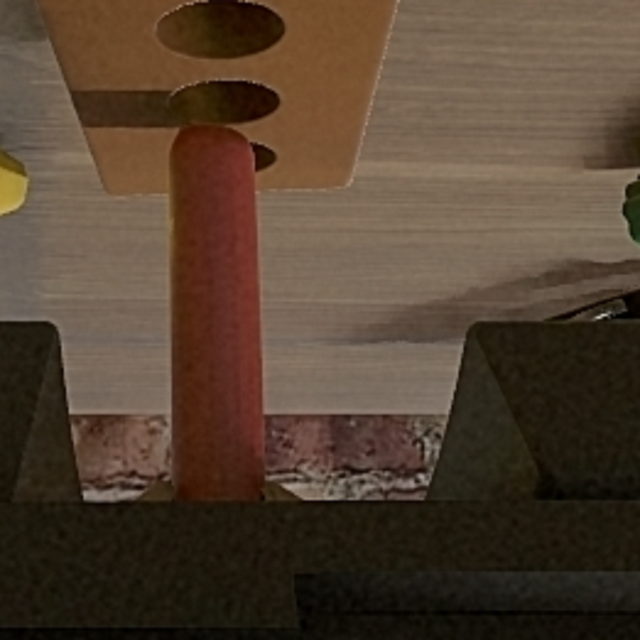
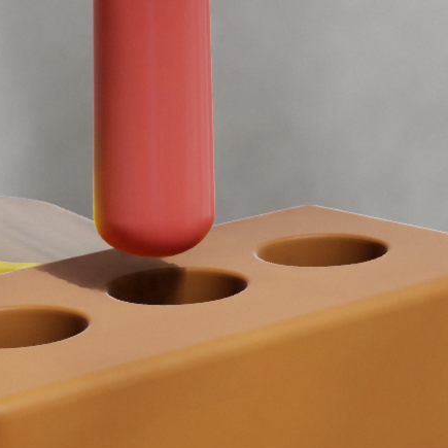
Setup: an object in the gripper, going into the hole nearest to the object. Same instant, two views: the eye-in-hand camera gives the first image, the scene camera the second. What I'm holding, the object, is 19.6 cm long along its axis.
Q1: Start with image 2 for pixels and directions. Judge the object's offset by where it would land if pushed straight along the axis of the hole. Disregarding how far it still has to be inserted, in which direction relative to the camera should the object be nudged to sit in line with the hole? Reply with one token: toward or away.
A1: toward
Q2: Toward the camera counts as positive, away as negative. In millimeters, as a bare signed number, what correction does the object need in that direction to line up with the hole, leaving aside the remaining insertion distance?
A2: 1
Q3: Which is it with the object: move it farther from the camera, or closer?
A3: Move it closer to the camera, 1 mm.
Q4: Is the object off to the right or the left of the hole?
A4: It's off to the left.
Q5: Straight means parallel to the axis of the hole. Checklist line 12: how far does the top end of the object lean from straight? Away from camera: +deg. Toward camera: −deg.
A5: 6°
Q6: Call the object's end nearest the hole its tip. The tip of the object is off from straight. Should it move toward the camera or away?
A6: away
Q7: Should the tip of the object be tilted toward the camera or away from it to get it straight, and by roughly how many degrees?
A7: Away from the camera, 6°
